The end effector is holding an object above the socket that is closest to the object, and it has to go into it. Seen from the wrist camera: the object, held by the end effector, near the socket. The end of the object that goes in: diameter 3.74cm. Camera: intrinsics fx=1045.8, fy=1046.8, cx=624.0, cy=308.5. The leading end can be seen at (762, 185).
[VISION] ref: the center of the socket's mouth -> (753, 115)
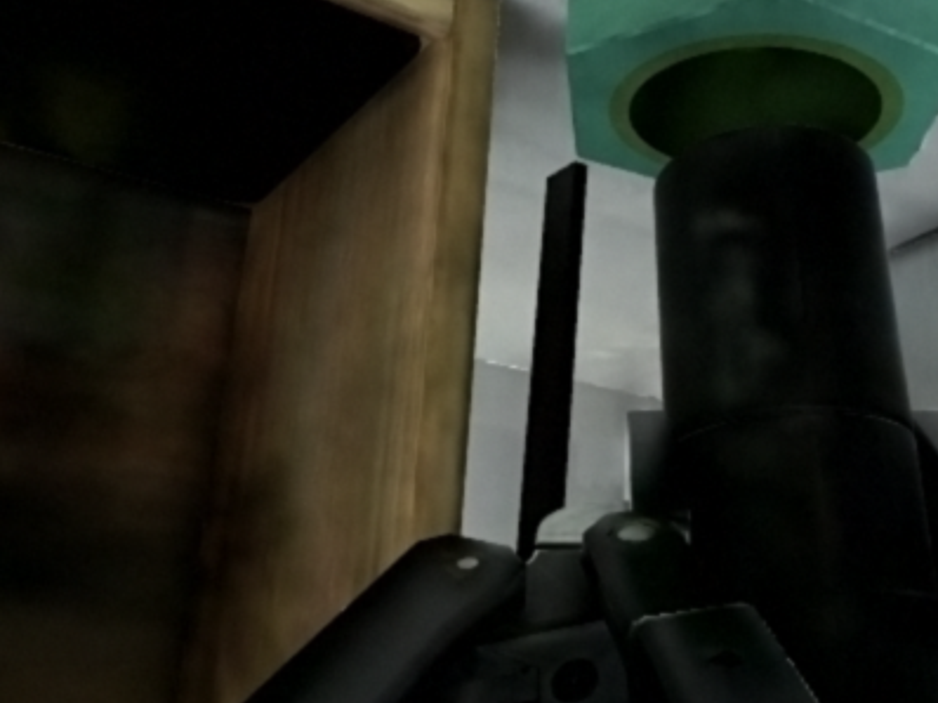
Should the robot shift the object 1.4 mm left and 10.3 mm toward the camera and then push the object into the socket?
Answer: Not yet. Tilt the object's tail end 4° left and 6° away from the camera, pivoting on its leading end. Then make that move, and slide it straight in.
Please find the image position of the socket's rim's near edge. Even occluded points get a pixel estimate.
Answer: (752, 46)
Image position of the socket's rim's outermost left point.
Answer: (629, 119)
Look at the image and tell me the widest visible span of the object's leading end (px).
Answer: 222 px
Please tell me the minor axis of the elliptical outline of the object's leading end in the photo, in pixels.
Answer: 113 px
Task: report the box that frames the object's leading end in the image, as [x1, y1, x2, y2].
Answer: [653, 122, 874, 237]
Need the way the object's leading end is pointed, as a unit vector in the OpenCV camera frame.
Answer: [-0.03, -0.91, 0.41]
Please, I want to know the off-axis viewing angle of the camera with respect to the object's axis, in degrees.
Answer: 59°
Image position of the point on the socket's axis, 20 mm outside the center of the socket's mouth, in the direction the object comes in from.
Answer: (754, 229)
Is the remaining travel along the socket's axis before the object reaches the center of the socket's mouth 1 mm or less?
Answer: no
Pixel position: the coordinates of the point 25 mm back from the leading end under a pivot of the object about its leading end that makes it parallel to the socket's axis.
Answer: (764, 325)
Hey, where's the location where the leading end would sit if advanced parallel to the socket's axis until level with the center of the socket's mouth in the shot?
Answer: (762, 144)
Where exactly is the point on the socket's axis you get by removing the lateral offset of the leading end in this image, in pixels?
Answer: (754, 158)
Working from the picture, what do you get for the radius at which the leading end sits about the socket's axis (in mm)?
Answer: 10.4 mm
